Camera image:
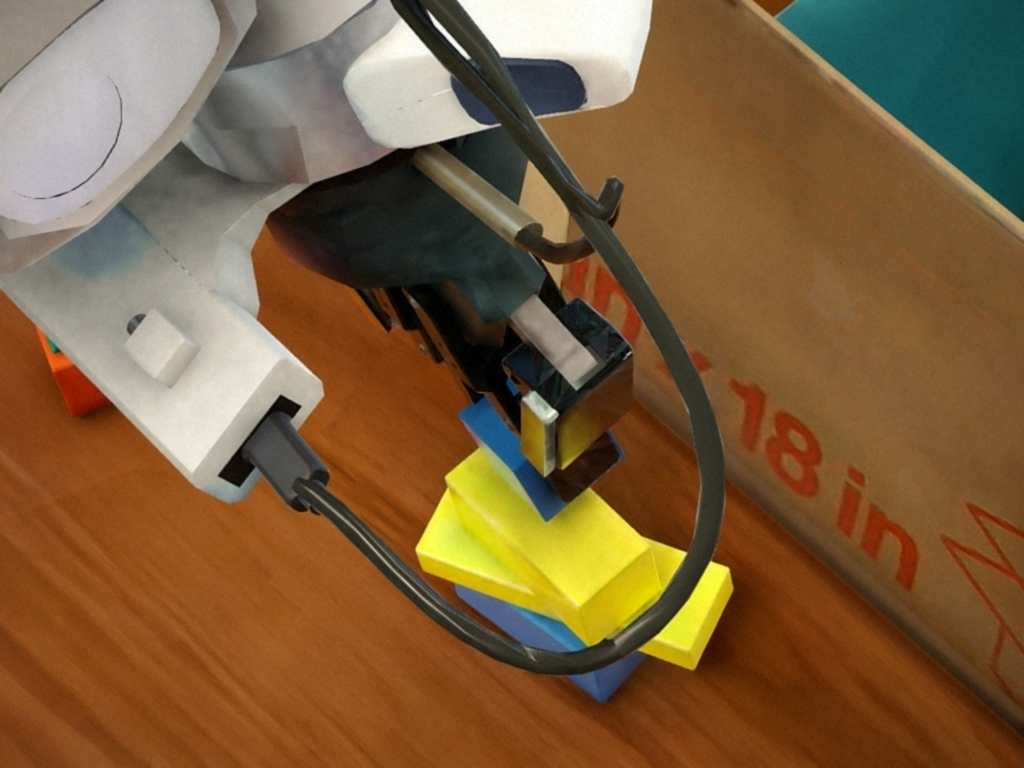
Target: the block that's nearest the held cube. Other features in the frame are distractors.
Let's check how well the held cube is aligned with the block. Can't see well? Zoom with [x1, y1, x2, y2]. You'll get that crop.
[320, 140, 770, 590]
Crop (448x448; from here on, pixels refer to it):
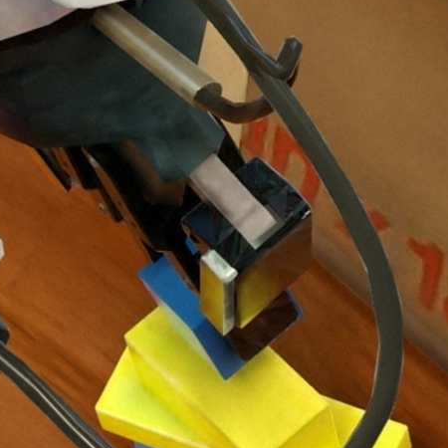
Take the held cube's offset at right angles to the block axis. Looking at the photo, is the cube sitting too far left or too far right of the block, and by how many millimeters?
Too far right, 7.1 mm
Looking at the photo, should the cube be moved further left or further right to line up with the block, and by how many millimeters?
Further left, 7.1 mm
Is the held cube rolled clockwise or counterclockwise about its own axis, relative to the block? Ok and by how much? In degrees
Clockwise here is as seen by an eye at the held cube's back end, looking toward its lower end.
Clockwise, 3.9°
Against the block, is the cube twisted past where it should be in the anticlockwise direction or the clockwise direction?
clockwise
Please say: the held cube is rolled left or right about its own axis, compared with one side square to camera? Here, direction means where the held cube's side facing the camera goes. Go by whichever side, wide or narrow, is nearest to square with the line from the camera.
Right
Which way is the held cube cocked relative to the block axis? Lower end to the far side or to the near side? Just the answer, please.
Near side
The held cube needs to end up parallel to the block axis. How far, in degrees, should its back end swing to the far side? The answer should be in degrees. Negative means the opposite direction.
-7.4
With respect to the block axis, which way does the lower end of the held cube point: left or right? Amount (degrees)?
Right, 10.2°
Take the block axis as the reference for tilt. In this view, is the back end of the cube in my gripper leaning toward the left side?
Yes
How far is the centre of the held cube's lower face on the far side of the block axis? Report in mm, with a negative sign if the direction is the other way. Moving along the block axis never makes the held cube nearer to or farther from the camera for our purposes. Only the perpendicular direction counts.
7.8
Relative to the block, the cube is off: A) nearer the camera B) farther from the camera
B
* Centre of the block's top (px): (225, 368)
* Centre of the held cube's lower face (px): (237, 320)
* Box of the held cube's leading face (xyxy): [170, 259, 305, 382]
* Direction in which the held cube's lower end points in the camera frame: [0.33, 0.54, 0.78]
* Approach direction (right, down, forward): [0.14, 0.49, 0.86]
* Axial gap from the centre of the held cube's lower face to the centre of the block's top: 11.6 mm
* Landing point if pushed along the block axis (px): (242, 339)
